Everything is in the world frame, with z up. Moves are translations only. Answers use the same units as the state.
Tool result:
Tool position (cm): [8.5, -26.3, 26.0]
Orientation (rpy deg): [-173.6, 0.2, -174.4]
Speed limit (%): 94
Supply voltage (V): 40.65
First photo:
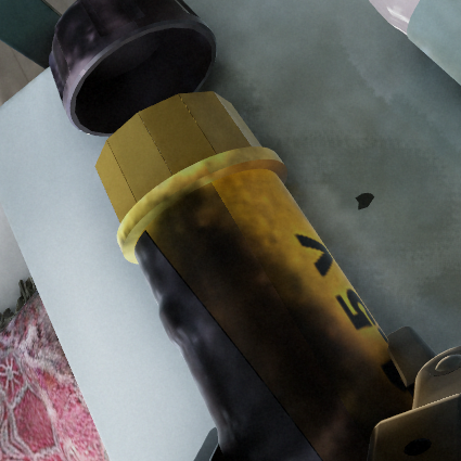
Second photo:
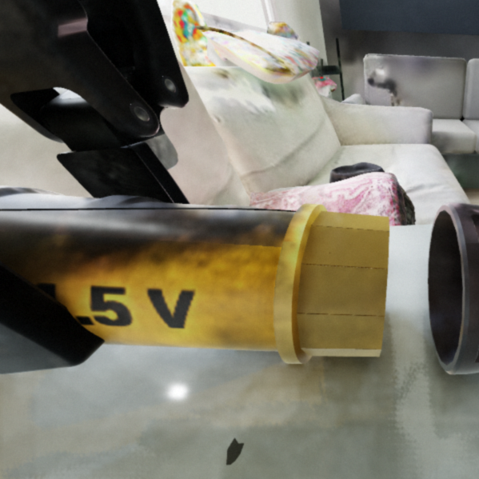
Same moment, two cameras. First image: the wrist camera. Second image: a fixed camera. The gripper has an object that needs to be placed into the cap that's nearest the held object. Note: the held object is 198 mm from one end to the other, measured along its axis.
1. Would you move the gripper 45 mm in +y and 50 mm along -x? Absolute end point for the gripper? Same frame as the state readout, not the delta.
[3.5, -21.8, 26.0]
